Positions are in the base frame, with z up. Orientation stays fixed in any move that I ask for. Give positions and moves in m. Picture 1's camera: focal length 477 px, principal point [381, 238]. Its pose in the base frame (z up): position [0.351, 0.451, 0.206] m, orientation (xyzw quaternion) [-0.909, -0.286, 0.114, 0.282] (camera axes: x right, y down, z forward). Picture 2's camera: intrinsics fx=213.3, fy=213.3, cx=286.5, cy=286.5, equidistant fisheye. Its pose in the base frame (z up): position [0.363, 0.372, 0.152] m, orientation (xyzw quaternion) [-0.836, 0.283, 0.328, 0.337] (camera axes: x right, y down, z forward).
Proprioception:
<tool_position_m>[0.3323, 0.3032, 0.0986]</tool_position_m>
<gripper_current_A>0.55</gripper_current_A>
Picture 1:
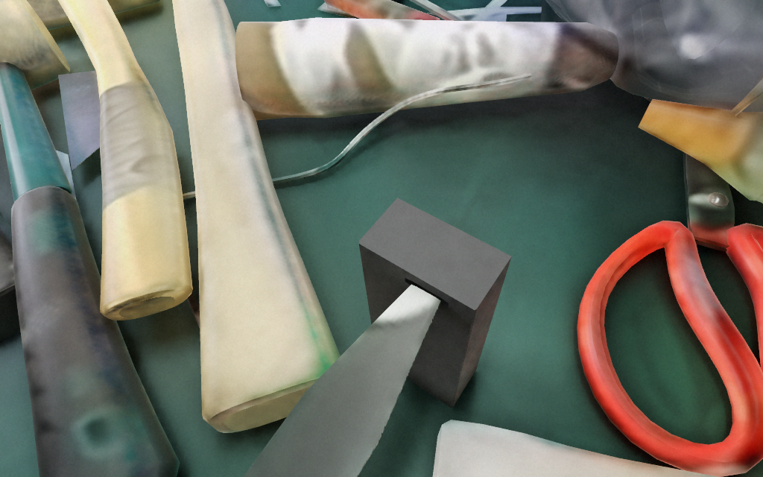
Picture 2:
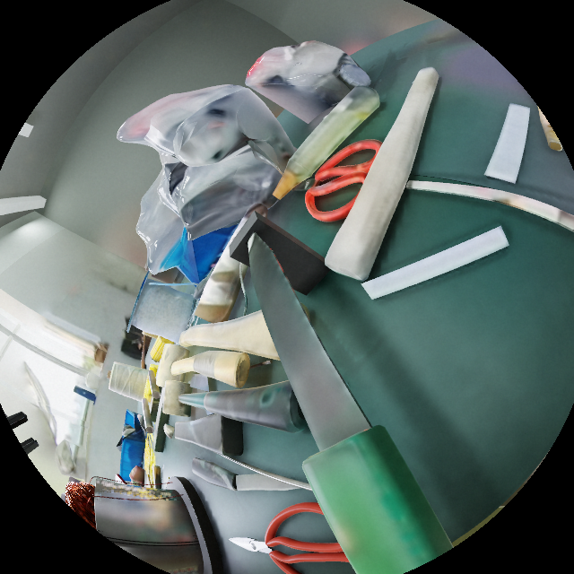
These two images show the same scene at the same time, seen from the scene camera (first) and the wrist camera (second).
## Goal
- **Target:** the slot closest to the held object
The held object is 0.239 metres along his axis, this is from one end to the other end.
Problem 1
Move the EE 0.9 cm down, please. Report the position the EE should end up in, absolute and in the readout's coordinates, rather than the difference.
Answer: [0.3323, 0.3032, 0.0896]
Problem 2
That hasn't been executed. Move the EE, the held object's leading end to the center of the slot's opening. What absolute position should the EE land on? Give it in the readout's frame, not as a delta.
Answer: [0.3323, 0.3033, 0.0986]
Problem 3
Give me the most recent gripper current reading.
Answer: 0.55 A
